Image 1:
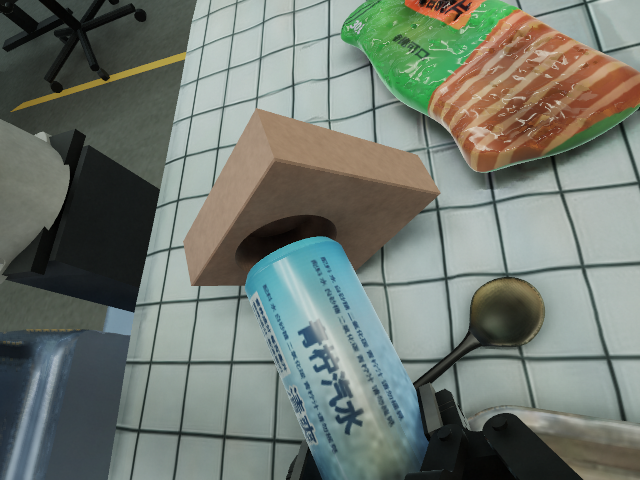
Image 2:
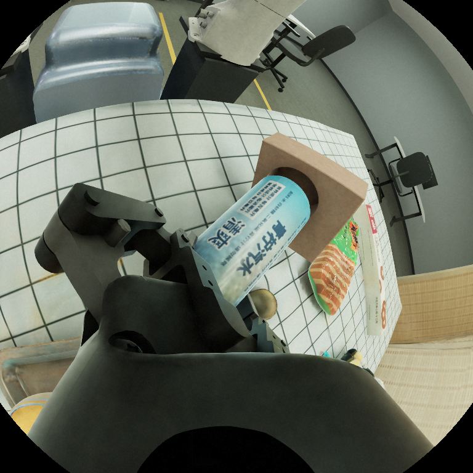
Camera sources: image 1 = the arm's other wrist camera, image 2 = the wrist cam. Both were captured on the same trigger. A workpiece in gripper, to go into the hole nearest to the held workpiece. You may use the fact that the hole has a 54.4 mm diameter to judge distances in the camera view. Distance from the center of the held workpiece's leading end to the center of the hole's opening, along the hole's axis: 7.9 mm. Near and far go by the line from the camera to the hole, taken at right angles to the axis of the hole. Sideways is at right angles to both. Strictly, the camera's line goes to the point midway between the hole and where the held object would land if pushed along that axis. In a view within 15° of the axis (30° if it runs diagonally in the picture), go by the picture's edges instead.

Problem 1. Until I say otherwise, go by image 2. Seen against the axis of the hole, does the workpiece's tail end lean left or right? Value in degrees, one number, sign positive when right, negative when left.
-1.2
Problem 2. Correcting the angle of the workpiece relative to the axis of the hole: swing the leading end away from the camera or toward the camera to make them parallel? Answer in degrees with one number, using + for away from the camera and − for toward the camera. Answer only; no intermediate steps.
11.7
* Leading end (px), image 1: (290, 260)
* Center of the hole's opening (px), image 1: (287, 247)
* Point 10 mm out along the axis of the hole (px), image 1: (292, 263)
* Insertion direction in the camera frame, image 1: [-0.31, -0.82, 0.49]
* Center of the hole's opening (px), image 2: (290, 194)
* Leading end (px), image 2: (286, 198)
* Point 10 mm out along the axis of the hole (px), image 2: (285, 200)
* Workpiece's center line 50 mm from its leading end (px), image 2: (250, 236)
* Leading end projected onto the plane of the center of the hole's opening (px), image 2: (290, 194)
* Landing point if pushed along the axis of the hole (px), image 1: (286, 247)
